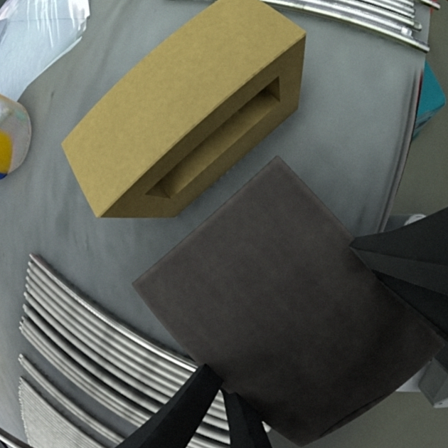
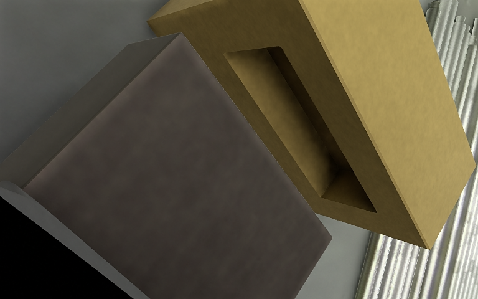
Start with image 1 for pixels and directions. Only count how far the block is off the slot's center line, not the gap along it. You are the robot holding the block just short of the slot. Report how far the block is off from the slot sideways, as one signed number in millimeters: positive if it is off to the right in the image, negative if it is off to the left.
-24 mm
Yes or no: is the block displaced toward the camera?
Yes
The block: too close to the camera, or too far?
Too close
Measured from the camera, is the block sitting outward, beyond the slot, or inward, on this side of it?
Inward
